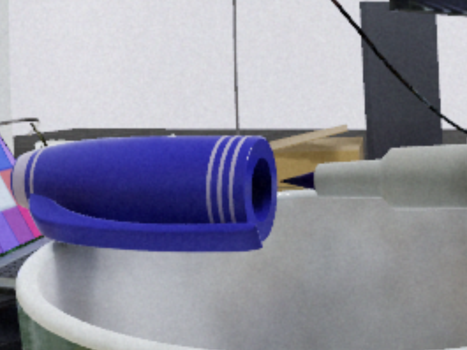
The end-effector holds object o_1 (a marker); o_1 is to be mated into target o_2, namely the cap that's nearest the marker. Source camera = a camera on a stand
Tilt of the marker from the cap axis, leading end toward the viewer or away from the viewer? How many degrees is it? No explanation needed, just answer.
away, 8°

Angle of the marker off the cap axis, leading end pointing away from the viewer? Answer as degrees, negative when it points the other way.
8

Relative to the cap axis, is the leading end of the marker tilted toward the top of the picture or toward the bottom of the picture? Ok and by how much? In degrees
down, 2°

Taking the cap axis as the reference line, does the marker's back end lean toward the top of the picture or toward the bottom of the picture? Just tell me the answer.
up
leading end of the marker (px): [277, 181]
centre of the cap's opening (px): [261, 189]
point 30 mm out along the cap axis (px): [435, 193]
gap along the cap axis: 2.8 mm
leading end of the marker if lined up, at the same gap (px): [277, 190]
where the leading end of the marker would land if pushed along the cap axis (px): [262, 180]
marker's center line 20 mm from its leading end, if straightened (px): [392, 183]
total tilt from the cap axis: 9°
